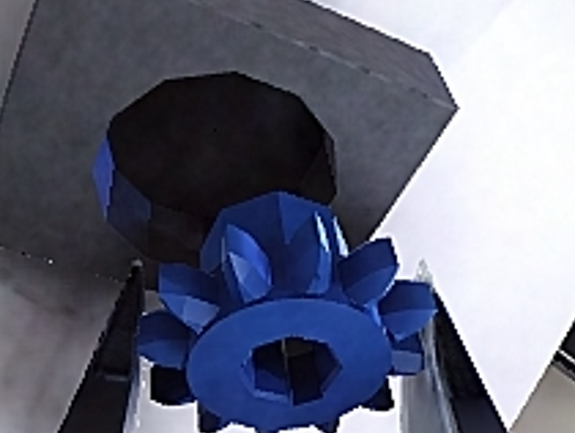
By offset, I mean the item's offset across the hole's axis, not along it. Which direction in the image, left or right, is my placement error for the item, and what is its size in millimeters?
Right, 9.9 mm

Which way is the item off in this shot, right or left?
It's off to the right.

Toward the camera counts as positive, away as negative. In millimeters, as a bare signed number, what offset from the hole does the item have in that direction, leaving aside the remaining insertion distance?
-12.1

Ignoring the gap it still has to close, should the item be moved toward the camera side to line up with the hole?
Yes

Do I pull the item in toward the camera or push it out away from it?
Pull it in toward the camera, 12.1 mm.
